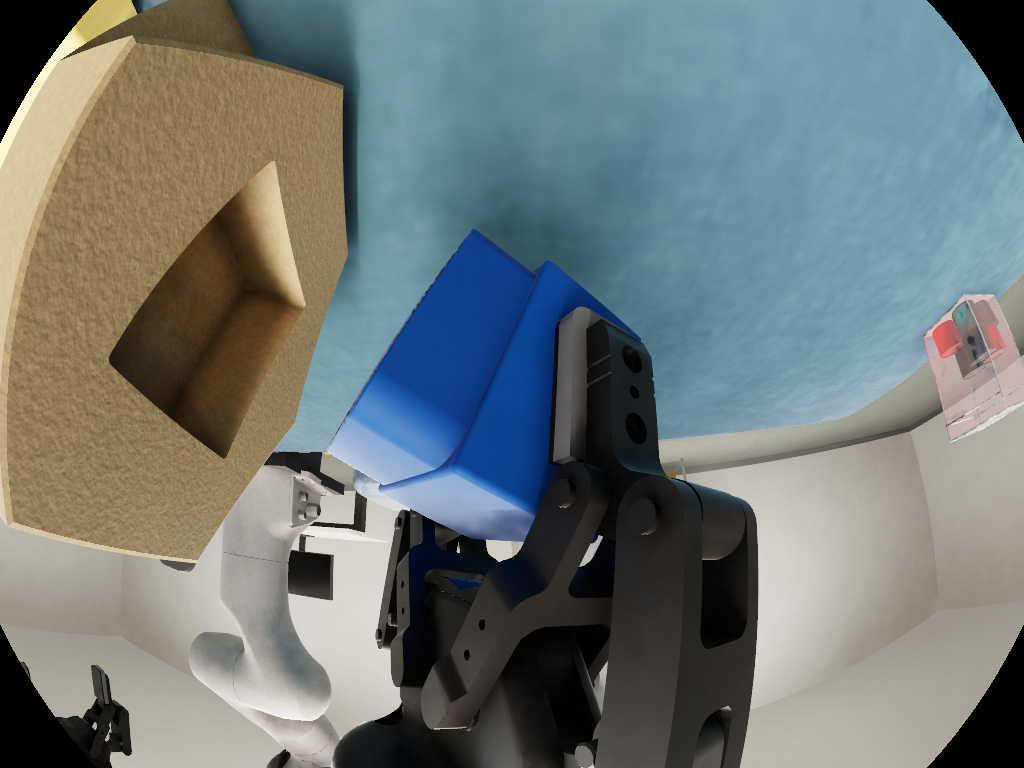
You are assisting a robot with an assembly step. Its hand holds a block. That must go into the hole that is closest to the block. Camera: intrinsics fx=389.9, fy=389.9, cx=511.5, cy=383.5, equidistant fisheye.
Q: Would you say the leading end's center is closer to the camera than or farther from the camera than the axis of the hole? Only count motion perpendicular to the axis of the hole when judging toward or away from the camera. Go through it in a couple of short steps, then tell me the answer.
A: Leading end at (390, 344), hole at (234, 322)
Gap along the axis ≈ 45.5 mm
Pushed straight in, it lands at (255, 299)
Its miss has a component of 12.5 px farther from the camera
Scale that way ≈ 1.77 px/mm
Offset = 12.5 / 1.77 = 7.1 mm
Final answer: farther

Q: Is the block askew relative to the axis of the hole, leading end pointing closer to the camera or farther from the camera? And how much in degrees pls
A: 13° closer

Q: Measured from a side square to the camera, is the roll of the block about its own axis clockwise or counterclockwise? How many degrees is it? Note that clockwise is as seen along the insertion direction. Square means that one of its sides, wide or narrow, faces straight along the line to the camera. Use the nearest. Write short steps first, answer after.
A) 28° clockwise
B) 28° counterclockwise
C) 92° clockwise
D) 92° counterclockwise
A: Across its leading end, its midline runs from (334, 437) to (437, 275)
Square to the camera, that would run from (334, 436) to (451, 257)
So it's rolled about 28° clockwise
Final answer: A

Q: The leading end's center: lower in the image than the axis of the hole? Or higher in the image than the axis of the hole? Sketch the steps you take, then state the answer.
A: Leading end at (390, 344), hole at (234, 322)
Gap along the axis ≈ 45.5 mm
Pushed straight in, it lands at (255, 299)
Its miss has a component of 28.4 px up in the image
Scale that way ≈ 3.49 px/mm
Offset = 28.4 / 3.49 = 8.1 mm
Final answer: higher

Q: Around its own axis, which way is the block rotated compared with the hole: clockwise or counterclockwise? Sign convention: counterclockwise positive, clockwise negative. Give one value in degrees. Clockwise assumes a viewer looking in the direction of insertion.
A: 0

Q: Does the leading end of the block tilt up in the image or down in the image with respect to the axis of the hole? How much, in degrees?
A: 14° up

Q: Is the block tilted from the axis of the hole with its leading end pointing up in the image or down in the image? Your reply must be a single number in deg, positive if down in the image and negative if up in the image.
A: -14
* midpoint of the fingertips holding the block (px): (522, 372)
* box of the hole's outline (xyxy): [106, 158, 305, 460]
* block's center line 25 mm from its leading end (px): (465, 393)
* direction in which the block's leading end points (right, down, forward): [-0.78, -0.53, -0.32]
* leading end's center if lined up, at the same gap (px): (375, 372)
